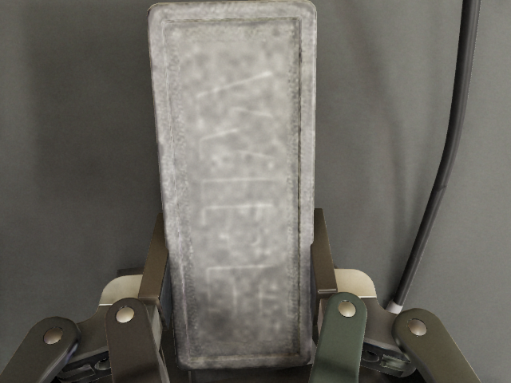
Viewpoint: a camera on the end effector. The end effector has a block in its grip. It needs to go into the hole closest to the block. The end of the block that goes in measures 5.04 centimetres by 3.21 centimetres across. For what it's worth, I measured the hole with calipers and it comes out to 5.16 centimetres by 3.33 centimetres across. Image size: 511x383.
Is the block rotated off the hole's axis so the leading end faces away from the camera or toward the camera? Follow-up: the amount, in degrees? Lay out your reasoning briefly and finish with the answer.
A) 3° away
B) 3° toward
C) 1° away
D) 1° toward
Leading end at (244, 344)
50 mm back along its center line: (240, 228)
If it were straight, that would be at (241, 231)
The difference has a component of 3.1 px away from the camera
At about 1.1 px/mm, that's 3.1 / 1.1 = 2.8 mm
Its back end leans asin(2.8 / 50) = 3° that way, so its leading end points toward the camera
So: B
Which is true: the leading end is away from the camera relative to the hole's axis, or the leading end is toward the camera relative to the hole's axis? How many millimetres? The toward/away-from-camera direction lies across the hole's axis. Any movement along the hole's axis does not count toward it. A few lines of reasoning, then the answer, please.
Leading end at (244, 344), hole at (250, 344)
Gap along the axis ≈ 1.4 mm
Pushed straight in, it lands at (244, 347)
Its miss has a component of 2.7 px toward the camera
Scale that way ≈ 1.64 px/mm
Offset = 2.7 / 1.64 = 1.6 mm
So: toward, 1.6 mm
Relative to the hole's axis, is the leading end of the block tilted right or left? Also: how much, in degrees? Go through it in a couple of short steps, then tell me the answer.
Leading end at (244, 344)
50 mm back along its center line: (240, 228)
If it were straight, that would be at (241, 231)
The difference has a component of 1.6 px left
At about 2.71 px/mm, that's 1.6 / 2.71 = 0.6 mm
Its back end leans asin(0.6 / 50) = 1° that way, so its leading end points right
So: right, 1°
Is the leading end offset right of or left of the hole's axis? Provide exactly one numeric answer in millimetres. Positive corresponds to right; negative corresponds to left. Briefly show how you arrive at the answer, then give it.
Leading end at (244, 344), hole at (250, 344)
Gap along the axis ≈ 1.4 mm
Pushed straight in, it lands at (244, 347)
Its miss has a component of 5.8 px left
Scale that way ≈ 2.46 px/mm
Offset = 5.8 / 2.46 = 2.4 mm
So: -2.4
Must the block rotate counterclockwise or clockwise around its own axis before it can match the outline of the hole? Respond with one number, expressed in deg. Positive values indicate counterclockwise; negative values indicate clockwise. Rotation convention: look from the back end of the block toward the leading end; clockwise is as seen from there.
11
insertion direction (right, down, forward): [0.01, 0.95, 0.32]
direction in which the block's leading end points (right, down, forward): [0.03, 0.96, 0.26]
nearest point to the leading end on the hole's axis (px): (250, 341)
